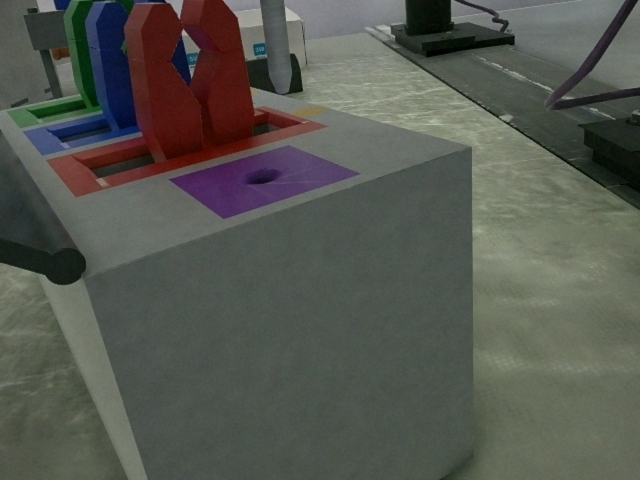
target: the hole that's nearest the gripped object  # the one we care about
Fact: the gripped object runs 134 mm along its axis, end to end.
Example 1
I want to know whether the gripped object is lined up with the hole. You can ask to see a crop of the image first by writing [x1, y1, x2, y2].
[110, 0, 390, 280]
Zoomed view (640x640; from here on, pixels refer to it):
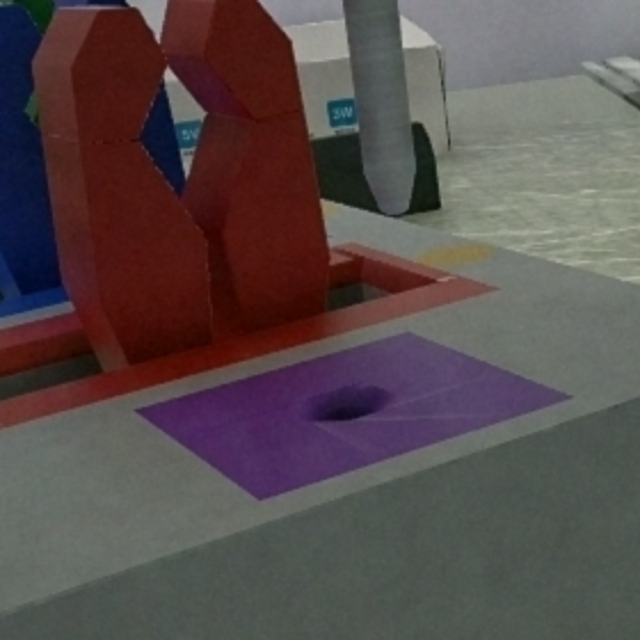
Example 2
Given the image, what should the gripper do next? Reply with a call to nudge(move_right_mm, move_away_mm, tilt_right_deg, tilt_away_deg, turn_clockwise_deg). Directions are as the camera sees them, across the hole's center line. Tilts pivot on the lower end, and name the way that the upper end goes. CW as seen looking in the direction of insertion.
nudge(-7.8, -0.7, -1, 3, 0)
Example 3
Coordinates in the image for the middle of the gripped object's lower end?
[394, 211]
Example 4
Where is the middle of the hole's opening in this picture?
[345, 404]
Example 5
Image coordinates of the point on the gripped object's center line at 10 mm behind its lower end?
[382, 106]
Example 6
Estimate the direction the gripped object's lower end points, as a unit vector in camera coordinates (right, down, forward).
[0.09, 0.87, 0.48]
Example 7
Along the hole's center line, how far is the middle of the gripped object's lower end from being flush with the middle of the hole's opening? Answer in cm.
1.86 cm
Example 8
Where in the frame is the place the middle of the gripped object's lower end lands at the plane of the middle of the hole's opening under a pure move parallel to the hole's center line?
[419, 391]
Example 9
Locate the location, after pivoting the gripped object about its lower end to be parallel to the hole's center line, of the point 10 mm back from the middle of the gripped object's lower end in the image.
[380, 106]
